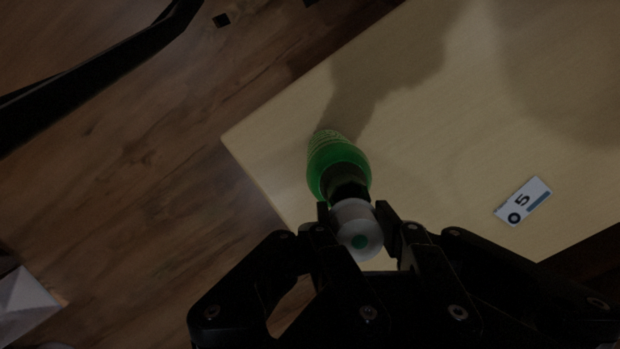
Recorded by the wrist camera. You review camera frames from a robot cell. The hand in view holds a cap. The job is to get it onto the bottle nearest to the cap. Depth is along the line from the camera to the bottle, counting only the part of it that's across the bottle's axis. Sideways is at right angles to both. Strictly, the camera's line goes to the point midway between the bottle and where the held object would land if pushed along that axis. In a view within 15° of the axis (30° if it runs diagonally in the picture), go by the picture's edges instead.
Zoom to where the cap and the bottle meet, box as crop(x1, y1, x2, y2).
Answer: crop(310, 150, 440, 280)
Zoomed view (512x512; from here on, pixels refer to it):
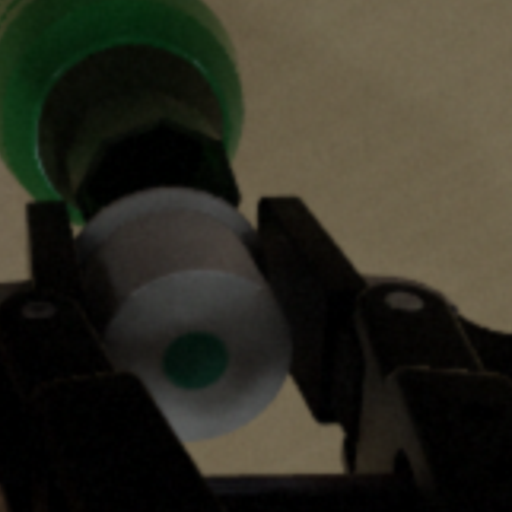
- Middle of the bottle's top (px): (158, 197)
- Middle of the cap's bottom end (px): (162, 280)
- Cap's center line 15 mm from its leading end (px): (183, 329)
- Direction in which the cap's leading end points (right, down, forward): [-0.05, -0.32, 0.95]
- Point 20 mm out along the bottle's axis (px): (180, 246)
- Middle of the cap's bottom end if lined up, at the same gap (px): (163, 209)
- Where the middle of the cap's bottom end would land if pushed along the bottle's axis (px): (157, 266)
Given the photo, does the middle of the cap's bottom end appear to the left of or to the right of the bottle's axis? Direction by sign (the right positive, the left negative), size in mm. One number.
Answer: -5
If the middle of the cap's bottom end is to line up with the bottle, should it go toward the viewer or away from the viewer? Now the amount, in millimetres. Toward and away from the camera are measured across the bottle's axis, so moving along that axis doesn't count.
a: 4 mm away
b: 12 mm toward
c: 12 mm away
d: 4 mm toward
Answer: b
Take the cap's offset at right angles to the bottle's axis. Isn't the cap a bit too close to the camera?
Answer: No
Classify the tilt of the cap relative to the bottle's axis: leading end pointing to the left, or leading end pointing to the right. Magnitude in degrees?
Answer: 0.7 degrees left
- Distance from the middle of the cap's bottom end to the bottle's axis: 13 mm
